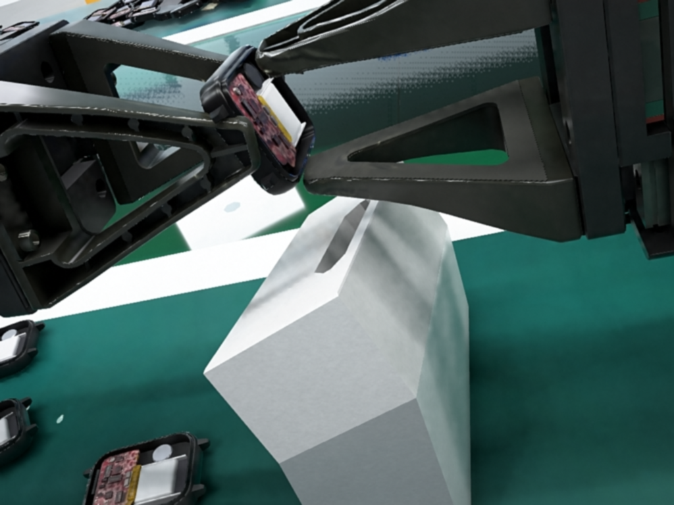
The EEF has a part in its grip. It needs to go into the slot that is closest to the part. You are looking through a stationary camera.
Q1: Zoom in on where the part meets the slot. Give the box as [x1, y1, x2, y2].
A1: [90, 0, 460, 370]
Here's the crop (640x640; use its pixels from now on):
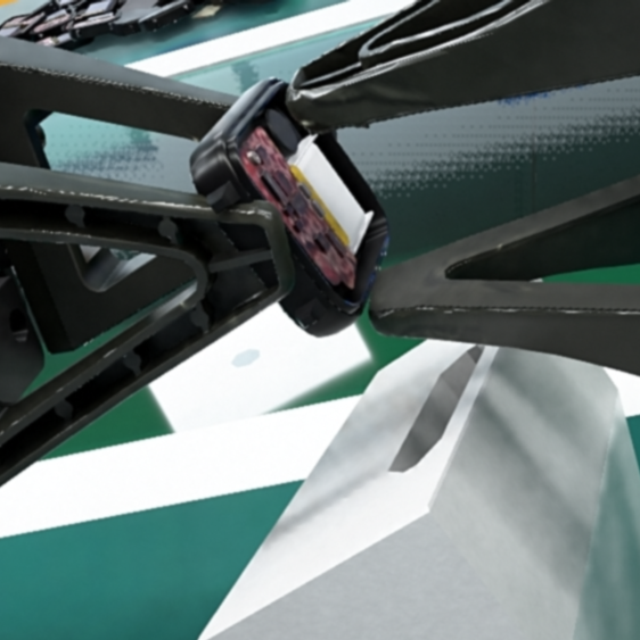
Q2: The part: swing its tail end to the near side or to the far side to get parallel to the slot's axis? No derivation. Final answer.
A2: Far side
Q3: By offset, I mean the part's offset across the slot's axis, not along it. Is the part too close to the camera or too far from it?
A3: Too close
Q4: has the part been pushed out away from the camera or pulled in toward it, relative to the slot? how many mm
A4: pulled in toward the camera, 3 mm
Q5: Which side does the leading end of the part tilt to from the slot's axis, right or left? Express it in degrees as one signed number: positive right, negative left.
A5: 0
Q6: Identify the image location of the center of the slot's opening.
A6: (440, 403)
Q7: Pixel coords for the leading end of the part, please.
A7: (361, 290)
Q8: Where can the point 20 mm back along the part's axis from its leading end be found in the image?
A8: (293, 197)
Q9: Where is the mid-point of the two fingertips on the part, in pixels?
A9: (314, 196)
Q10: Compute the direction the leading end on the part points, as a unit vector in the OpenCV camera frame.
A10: [0.56, 0.74, 0.37]
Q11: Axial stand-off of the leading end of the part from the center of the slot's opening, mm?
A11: 25 mm
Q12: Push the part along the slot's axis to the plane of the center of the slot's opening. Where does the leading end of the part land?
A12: (445, 403)
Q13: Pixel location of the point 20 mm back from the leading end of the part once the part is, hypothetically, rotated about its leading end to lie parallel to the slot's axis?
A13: (292, 196)
